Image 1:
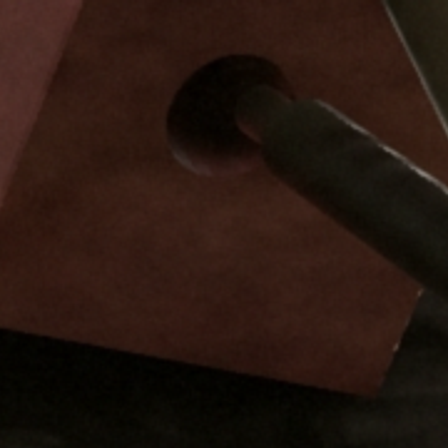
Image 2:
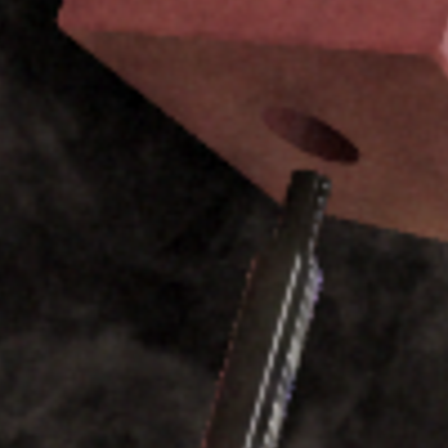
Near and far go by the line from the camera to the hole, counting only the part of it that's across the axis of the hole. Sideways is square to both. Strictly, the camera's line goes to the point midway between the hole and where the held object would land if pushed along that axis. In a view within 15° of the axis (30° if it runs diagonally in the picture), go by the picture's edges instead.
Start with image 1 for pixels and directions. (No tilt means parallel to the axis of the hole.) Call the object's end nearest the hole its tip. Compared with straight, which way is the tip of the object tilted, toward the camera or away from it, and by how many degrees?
Away from the camera, 9°
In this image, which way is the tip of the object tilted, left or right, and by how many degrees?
Left, 8 degrees
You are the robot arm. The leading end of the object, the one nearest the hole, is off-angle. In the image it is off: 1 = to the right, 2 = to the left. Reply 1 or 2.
2
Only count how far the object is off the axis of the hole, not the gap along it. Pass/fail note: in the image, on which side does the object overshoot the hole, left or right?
Right
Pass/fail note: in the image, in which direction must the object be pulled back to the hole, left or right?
Left
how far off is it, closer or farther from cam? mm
closer, 2.5 mm
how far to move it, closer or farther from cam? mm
farther, 2.5 mm
